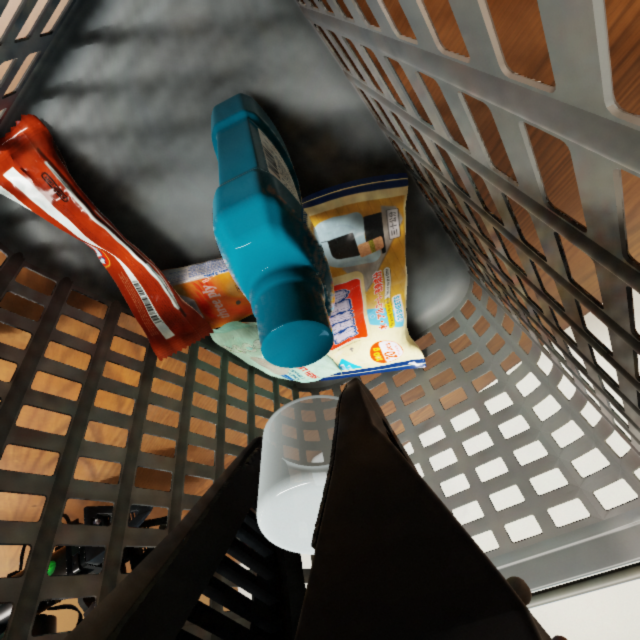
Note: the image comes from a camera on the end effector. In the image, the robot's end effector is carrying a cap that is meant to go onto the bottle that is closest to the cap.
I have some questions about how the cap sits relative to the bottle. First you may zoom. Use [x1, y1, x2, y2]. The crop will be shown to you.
[210, 280, 490, 560]
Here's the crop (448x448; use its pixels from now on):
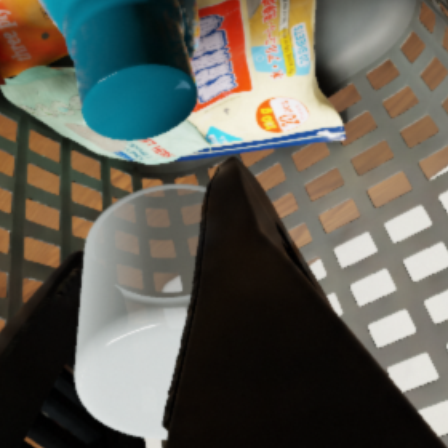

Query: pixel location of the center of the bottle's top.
[141, 108]

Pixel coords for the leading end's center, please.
[172, 246]

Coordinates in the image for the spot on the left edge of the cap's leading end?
[86, 261]

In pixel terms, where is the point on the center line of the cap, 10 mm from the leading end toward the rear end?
[176, 291]

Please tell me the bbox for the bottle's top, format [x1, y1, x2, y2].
[82, 68, 198, 144]

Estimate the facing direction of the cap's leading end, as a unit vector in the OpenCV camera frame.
[-0.08, -0.51, 0.86]

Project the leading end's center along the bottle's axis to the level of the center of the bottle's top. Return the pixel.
[145, 124]

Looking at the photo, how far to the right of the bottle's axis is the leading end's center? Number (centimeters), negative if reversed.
0.01

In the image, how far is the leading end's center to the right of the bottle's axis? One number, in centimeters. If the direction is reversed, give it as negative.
0.01

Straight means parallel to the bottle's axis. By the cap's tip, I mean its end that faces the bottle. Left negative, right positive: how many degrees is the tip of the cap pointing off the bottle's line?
5°

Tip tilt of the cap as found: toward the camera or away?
As found, the tip is tilted 17° away from the camera.

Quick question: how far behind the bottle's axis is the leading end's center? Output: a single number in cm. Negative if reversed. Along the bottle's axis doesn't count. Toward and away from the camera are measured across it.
0.58

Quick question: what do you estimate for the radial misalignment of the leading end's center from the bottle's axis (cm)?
0.58
